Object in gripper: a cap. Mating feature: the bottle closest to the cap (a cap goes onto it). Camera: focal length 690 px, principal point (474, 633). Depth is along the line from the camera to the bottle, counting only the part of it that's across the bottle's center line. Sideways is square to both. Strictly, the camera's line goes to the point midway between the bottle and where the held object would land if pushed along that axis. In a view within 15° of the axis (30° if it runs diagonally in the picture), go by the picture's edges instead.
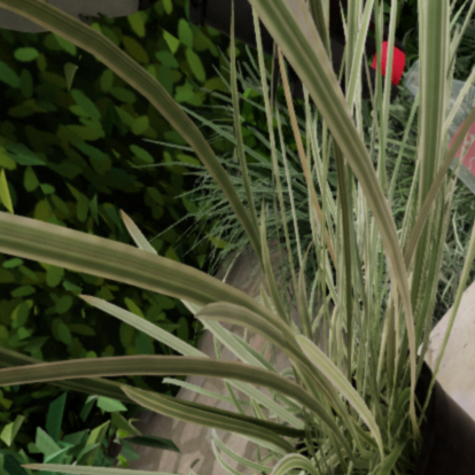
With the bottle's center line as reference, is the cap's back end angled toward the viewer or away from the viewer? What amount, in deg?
0°

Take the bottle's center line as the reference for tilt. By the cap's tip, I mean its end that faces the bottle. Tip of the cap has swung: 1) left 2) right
2

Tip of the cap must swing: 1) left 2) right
1
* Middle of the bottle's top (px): (413, 71)
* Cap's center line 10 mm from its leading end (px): (385, 66)
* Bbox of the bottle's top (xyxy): [403, 57, 423, 85]
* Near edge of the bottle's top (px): (417, 75)
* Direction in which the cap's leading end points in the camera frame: [0.80, 0.14, 0.58]
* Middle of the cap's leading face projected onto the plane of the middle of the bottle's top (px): (404, 83)
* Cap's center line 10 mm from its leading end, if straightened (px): (387, 64)
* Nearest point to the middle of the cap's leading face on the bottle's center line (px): (404, 61)
